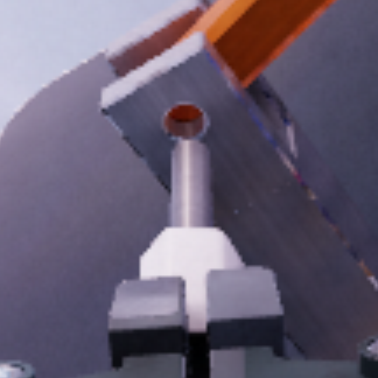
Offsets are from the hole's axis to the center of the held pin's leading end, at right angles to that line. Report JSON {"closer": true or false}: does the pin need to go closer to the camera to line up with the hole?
{"closer": true}

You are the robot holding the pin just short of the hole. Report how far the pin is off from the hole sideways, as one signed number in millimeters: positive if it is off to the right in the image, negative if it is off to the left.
+0.9 mm

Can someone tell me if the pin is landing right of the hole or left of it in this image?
It's landing right of it.
